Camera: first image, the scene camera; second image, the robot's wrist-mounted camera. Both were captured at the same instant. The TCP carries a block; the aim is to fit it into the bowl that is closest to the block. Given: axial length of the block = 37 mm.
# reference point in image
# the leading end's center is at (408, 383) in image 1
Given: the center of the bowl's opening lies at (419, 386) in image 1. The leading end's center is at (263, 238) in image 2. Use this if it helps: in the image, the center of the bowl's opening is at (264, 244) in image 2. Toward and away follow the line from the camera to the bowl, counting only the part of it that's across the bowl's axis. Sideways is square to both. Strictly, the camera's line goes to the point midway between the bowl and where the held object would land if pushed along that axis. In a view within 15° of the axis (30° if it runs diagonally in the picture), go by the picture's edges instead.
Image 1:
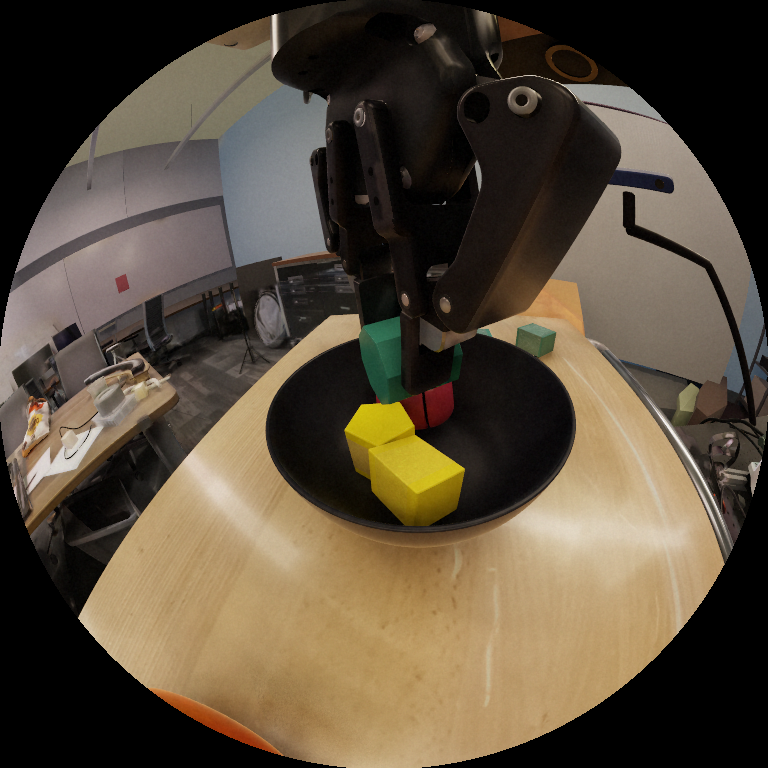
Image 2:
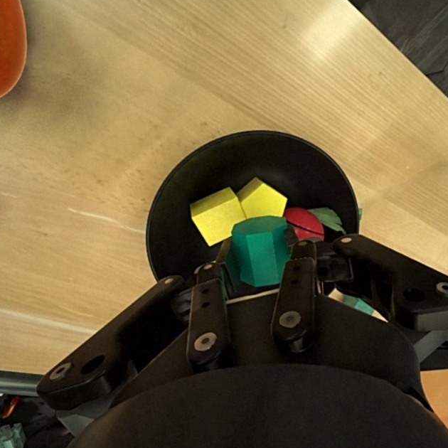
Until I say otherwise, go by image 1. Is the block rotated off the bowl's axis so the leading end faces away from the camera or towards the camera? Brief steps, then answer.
Leading end at (408, 383)
10 mm back along its center line: (408, 369)
If it were straight, that would be at (407, 367)
The difference has a component of 1.8 px towards the camera
At about 0.96 px/mm, that's 1.8 / 0.96 = 1.9 mm
Its back end leans asin(1.9 / 10) = 11° that way, so its leading end points away from the camera
Answer: Away

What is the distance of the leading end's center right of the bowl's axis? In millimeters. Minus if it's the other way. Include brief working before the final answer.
Leading end at (408, 383), bowl at (419, 386)
Gap along the axis ≈ 4.2 mm
Pushed straight in, it lands at (408, 390)
Its miss has a component of 11.1 px left
Scale that way ≈ 1.83 px/mm
Offset = 11.1 / 1.83 = 6.1 mm
Answer: -6.1

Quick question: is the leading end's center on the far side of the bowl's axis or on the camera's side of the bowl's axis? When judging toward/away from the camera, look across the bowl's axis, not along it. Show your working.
Image 1: leading end at (408, 383), bowl at (419, 386)
Image 2: leading end at (263, 238), bowl at (264, 244)
Let g be the gap along the axis, d the offset away from image 1's camera, and s the offset to the right in image 1
s ≈ -6.1 mm
In image 1 it looks 1.4 mm out along the axis: 0.84 g + 0.55 d + 0.01 s = 1.4
In image 2 it looks 1.3 mm across the axis (right is positive): 0.74 d - 0.67 s = 1.3
Solving: g = 4.2 mm, d = -3.8 mm
Answer: Camera's side

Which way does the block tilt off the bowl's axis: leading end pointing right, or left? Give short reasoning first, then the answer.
Leading end at (408, 383)
10 mm back along its center line: (408, 369)
If it were straight, that would be at (407, 367)
The difference has a component of 0.9 px right
At about 1.96 px/mm, that's 0.9 / 1.96 = 0.5 mm
Its back end leans asin(0.5 / 10) = 3° that way, so its leading end points left
Answer: Left
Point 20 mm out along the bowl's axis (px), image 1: (418, 353)
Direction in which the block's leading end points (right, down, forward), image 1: [0.07, 0.72, 0.69]
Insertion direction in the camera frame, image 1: [0.10, 0.84, 0.53]
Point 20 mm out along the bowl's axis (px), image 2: (269, 255)
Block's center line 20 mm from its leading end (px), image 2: (263, 249)
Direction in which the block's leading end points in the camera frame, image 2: [-0.06, -0.33, 0.94]
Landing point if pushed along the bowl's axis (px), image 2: (262, 236)

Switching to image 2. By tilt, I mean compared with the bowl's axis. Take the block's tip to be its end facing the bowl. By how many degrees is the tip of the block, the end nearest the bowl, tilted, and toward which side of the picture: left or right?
10° to the right

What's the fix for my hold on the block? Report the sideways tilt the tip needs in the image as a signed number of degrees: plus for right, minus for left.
-10°
